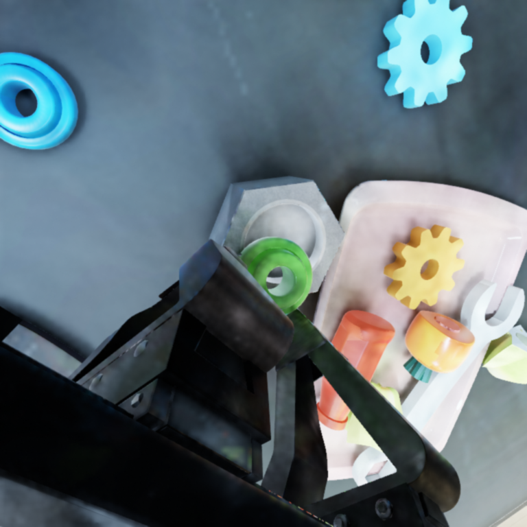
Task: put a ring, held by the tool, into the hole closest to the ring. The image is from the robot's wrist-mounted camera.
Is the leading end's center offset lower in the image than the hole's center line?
yes
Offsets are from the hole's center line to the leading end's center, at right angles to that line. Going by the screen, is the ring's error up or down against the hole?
The error is down on the screen.
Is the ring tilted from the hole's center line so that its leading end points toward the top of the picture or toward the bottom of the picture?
down
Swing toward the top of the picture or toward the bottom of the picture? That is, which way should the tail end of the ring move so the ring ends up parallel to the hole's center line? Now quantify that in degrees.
10° down
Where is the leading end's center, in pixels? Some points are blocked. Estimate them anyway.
(269, 276)
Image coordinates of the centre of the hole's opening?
(284, 245)
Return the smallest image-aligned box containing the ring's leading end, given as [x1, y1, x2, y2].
[231, 236, 305, 313]
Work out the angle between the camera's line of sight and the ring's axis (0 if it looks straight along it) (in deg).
22
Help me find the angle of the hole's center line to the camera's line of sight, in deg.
25
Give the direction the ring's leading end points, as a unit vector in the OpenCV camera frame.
[-0.32, -0.14, 0.94]
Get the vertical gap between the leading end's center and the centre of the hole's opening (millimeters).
8.6
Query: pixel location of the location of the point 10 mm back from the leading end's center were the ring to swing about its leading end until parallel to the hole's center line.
(277, 284)
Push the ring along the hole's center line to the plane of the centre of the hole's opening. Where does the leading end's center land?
(264, 269)
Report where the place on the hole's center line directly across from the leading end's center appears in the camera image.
(291, 250)
